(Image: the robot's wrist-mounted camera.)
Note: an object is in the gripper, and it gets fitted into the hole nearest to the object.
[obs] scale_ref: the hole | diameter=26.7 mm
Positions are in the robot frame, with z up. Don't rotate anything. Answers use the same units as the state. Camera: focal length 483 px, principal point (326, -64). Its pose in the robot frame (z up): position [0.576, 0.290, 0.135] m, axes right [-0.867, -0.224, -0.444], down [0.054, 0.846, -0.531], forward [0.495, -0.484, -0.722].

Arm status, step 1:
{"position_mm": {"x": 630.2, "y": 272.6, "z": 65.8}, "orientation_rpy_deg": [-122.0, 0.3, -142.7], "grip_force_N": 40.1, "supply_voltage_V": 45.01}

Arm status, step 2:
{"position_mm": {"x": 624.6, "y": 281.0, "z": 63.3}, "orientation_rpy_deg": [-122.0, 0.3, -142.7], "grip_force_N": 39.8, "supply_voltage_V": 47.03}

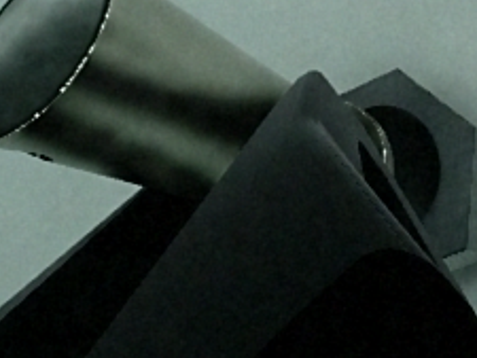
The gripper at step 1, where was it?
{"x": 630.2, "y": 272.6, "z": 65.8}

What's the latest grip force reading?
39.8 N
